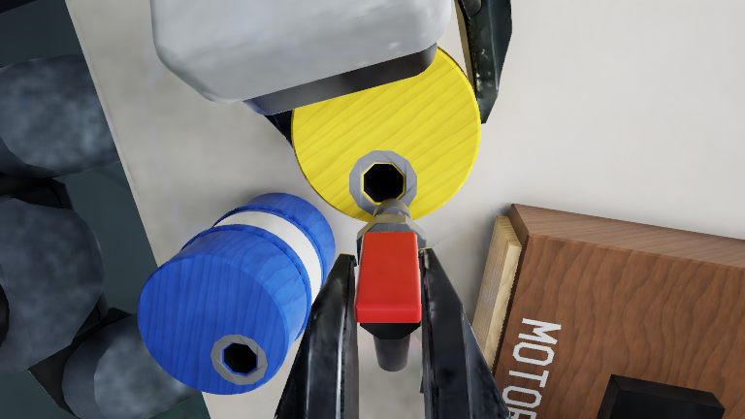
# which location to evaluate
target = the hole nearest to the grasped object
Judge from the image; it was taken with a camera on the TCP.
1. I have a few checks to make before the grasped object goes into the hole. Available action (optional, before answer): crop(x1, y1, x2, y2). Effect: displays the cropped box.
crop(320, 160, 500, 340)
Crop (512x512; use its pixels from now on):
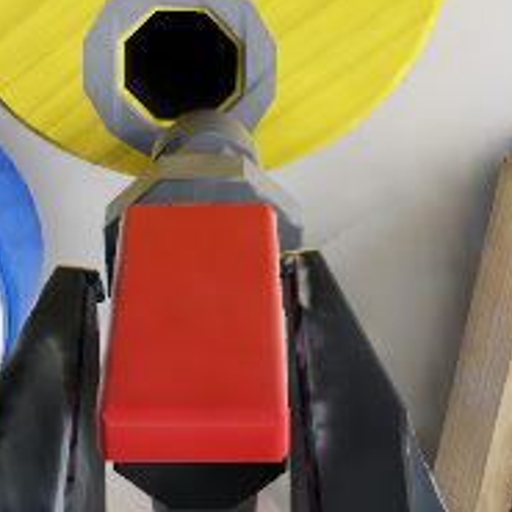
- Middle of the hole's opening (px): (179, 69)
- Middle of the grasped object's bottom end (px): (206, 145)
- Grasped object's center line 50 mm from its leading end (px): (199, 445)
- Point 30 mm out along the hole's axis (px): (144, 147)
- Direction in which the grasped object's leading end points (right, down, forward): [0.05, -0.48, 0.88]
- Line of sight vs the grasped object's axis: 29°
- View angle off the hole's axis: 15°
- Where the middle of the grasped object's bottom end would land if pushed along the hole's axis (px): (209, 135)

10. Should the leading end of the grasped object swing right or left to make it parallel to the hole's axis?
Right

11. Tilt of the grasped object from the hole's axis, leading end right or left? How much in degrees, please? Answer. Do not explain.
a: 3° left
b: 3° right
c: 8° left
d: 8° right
c

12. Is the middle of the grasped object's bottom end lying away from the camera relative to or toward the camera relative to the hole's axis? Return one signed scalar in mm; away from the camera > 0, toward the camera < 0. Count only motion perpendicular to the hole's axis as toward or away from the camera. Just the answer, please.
6.2

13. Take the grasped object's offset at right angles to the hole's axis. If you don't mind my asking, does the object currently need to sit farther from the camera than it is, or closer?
closer

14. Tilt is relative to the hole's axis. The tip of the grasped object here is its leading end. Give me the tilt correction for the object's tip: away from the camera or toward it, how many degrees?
Away from the camera, 9°

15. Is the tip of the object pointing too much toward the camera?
Yes
